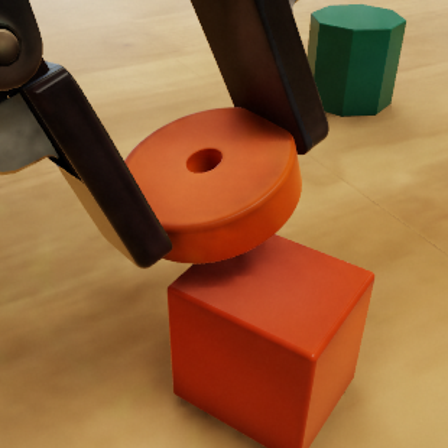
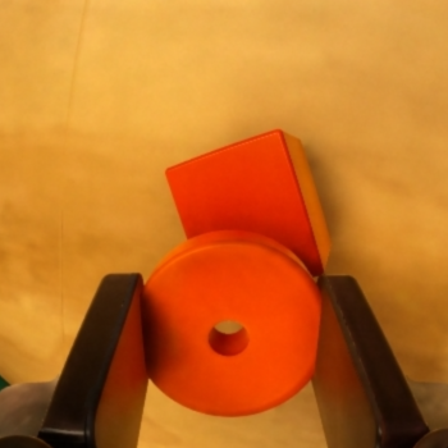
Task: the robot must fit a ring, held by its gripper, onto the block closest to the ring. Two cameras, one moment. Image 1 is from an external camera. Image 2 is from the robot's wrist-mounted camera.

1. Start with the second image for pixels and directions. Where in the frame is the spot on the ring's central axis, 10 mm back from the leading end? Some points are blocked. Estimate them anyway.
[231, 339]

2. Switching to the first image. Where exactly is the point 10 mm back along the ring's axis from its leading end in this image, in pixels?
[201, 161]

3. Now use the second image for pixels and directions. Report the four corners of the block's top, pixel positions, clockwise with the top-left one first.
[161, 169], [280, 126], [325, 276], [207, 304]

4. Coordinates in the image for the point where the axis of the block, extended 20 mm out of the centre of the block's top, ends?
[211, 237]

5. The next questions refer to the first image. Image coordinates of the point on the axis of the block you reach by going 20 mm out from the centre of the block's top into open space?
[278, 192]

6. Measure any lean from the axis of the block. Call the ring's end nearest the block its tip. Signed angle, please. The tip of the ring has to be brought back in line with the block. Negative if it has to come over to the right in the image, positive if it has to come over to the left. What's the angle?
14°

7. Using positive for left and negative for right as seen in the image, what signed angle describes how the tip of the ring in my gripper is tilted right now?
-14°

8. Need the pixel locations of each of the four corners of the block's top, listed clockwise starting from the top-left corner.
[163, 286], [240, 218], [378, 270], [315, 359]

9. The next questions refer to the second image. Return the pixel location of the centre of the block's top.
[241, 220]

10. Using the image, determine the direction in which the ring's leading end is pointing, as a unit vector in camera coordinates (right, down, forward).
[-0.04, -0.38, 0.92]

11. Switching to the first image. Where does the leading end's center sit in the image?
[214, 197]

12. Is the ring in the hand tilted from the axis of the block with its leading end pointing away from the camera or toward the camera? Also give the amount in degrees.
10° away

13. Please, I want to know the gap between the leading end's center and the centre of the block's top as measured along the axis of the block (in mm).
9.5

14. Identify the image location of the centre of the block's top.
[272, 278]

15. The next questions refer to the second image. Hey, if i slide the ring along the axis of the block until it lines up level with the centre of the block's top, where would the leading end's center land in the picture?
[242, 302]

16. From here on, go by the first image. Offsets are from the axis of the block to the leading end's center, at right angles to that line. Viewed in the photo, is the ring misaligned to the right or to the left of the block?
Left

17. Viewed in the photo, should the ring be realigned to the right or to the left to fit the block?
Right

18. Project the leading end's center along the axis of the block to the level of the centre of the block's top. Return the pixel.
[214, 234]

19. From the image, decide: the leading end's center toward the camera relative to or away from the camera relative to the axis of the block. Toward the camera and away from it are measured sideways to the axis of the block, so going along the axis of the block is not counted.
away

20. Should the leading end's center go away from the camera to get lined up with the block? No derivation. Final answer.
no

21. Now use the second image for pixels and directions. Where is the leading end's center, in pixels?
[230, 317]

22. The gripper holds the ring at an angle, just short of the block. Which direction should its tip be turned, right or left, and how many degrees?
Right, 17 degrees

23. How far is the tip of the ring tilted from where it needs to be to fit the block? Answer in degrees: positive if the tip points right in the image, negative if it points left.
-17°

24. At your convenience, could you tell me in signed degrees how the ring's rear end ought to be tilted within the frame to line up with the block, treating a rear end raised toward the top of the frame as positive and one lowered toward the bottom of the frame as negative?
+2°
